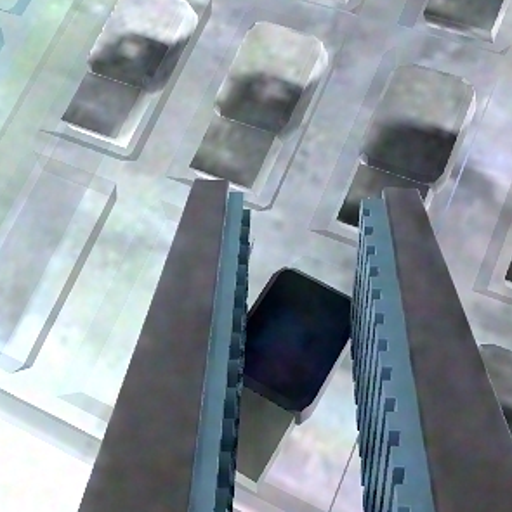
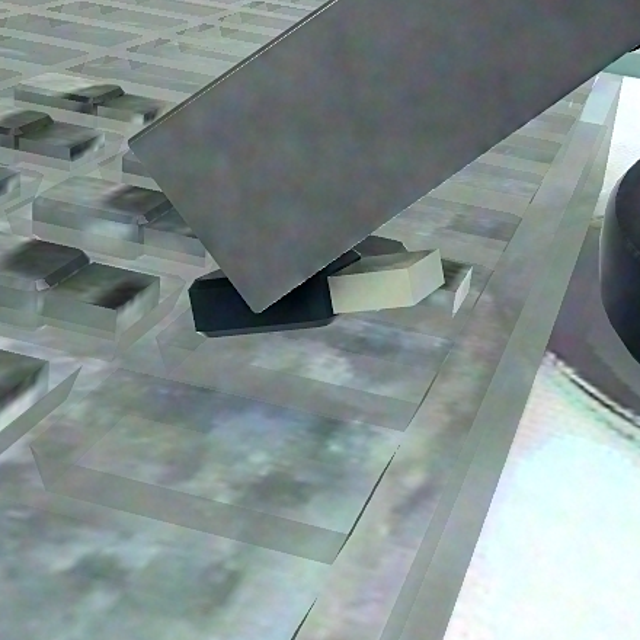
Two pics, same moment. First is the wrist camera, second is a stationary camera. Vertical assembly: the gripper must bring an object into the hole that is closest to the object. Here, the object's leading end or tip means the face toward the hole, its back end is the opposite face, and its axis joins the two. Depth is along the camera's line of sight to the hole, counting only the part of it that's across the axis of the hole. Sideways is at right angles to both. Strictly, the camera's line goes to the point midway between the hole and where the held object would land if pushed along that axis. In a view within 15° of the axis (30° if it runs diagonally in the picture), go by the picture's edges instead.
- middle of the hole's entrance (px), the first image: [309, 382]
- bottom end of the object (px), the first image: [273, 382]
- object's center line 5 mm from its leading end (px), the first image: [273, 368]
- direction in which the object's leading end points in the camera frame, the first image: [-0.05, 0.63, 0.78]
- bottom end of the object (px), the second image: [321, 316]
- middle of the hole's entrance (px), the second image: [310, 339]
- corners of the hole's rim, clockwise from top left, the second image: [150, 341], [217, 284], [457, 337], [421, 404]
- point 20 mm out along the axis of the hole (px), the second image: [325, 193]
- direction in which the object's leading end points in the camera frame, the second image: [0.16, 0.98, 0.12]
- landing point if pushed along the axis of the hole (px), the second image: [317, 354]
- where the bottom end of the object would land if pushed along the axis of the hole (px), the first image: [282, 386]
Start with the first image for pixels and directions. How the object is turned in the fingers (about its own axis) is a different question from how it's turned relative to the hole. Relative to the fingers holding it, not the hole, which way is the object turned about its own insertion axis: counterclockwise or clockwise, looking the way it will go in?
Clockwise
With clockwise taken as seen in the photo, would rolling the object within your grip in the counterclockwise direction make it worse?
No
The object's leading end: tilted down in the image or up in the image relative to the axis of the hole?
down
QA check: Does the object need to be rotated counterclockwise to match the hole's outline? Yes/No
Yes
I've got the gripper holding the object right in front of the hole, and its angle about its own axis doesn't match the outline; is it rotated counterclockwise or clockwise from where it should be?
It's rotated 4° clockwise from where it should be.
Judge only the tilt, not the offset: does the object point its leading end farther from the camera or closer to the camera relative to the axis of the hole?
farther
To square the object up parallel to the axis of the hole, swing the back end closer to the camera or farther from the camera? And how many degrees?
farther, 8°
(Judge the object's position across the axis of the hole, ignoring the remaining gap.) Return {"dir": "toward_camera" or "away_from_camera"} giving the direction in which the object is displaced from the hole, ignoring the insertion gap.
{"dir": "away_from_camera"}
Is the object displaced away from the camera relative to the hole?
Yes
